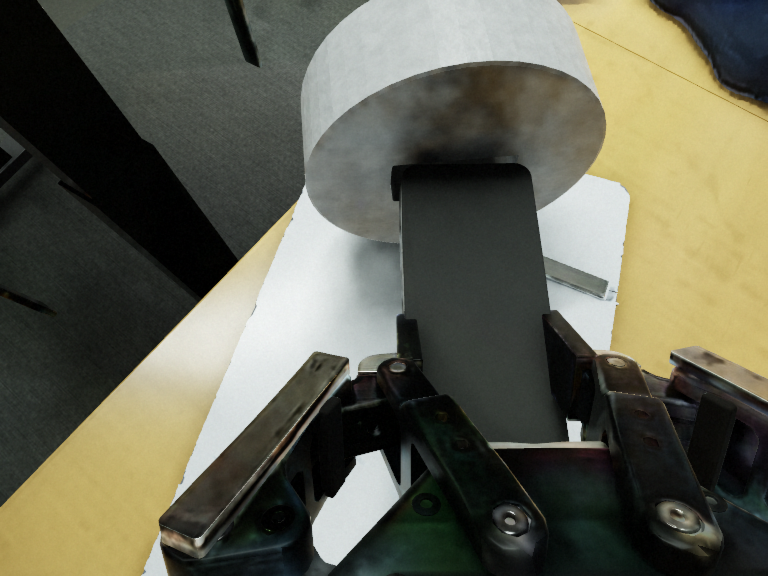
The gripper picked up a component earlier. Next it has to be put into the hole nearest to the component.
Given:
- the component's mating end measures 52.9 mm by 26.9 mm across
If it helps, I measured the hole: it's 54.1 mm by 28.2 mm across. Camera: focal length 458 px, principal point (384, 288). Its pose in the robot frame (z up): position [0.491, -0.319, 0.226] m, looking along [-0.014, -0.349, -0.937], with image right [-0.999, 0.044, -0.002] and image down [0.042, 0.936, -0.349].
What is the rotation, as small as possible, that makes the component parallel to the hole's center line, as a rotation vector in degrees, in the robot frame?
[1, 0, 5]
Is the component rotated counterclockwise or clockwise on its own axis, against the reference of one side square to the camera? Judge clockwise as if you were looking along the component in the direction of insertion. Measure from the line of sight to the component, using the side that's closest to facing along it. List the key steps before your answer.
Across its leading end, its midline runs from (405, 181) to (515, 179)
Square to the camera, that would run from (406, 186) to (517, 173)
So it's rolled about 11° clockwise
=> clockwise
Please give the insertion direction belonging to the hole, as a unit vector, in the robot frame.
[0.06, -1.00, 0.00]
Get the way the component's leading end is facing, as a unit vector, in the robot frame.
[-0.03, -1.00, 0.02]
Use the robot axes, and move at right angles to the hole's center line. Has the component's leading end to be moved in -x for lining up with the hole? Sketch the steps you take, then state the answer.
Move right ≈ -3.8 mm, along [-0.97, -0.06, 0.25]
Move away from the camera ≈ 5.5 mm, along [-0.25, -0.02, -0.97]
x: -3.8 × -0.97 + 5.5 × -0.25 = 2.3 mm
=> no
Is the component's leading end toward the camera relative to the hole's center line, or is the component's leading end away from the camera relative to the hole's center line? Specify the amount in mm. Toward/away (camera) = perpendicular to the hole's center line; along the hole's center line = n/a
5.5 mm toward
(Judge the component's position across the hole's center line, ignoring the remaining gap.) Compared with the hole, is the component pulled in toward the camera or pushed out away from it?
Pulled in
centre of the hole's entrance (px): (451, 179)
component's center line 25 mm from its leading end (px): (464, 233)
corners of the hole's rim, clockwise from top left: (391, 165), (520, 154), (503, 191), (389, 202)
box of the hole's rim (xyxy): [389, 154, 520, 202]
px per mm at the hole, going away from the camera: 1.2
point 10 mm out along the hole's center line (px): (455, 199)
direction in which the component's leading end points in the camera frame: [-0.01, -0.94, 0.33]
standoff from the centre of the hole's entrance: 4.7 mm
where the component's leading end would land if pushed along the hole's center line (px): (458, 170)
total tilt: 5°
